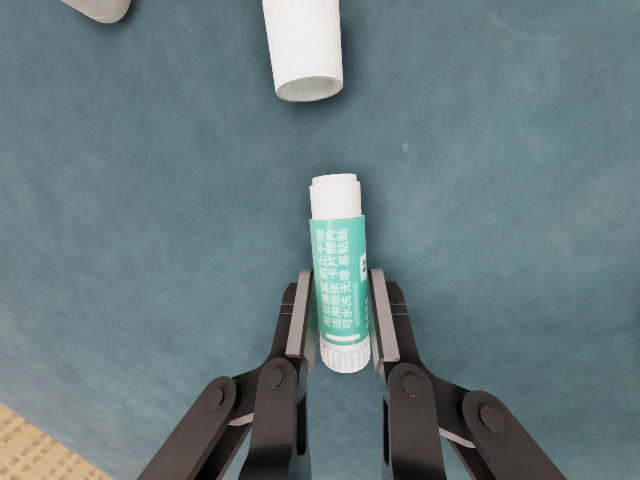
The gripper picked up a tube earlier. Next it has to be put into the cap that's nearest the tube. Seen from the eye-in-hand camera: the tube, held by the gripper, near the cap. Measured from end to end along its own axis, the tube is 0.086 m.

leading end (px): (334, 177)
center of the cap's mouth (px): (309, 91)
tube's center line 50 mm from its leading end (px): (341, 287)
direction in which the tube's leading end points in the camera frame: [-0.08, -0.98, -0.18]
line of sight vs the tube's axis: 83.6 degrees
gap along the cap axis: 31.6 mm
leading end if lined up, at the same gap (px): (318, 178)
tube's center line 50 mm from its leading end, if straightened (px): (341, 279)
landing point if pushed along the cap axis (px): (327, 88)
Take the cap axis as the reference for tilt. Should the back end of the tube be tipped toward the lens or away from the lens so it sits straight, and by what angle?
Away from the lens, 9.2°
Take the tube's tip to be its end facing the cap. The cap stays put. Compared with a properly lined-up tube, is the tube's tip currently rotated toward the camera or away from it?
The tip is rotated 9.2° away from the camera.
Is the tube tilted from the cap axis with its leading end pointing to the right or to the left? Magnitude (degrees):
right, 1.1 degrees
